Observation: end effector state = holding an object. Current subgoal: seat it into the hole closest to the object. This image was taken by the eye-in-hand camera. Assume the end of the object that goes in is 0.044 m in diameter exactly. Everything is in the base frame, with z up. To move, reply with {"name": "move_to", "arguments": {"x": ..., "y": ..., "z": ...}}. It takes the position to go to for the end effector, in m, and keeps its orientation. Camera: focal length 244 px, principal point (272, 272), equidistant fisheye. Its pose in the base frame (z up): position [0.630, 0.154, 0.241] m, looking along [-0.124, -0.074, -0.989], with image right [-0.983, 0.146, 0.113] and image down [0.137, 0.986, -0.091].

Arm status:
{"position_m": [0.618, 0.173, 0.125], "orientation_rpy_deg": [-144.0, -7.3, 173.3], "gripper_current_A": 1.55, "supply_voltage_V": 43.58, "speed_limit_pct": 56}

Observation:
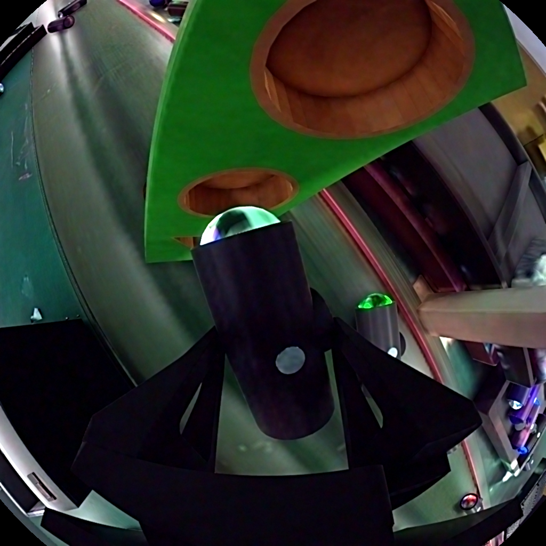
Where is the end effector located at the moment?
[0.618, 0.173, 0.125]
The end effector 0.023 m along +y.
{"name": "move_to", "arguments": {"x": 0.618, "y": 0.196, "z": 0.125}}
